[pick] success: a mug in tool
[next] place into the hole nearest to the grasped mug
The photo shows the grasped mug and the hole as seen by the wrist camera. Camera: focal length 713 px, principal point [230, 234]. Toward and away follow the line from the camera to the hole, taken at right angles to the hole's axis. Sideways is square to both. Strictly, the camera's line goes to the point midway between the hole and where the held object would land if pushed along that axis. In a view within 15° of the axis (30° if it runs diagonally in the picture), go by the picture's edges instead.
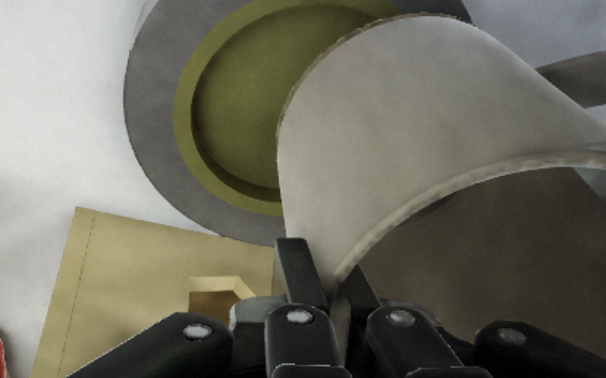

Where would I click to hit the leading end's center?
[393, 130]
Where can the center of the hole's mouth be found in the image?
[301, 112]
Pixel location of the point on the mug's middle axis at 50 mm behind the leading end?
[435, 207]
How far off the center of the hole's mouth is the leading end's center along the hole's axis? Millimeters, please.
27.1 mm
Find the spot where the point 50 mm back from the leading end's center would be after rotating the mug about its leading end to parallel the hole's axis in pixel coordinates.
[429, 220]
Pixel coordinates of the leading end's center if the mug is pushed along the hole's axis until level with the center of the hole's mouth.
[378, 93]
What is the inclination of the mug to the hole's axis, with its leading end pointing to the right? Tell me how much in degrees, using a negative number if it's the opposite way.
-3
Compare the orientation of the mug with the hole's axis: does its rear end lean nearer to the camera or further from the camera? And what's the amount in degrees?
nearer, 4°
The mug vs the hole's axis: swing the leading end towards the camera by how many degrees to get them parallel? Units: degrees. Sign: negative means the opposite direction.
+4
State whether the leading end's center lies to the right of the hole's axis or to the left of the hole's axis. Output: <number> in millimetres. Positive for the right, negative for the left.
+28.9
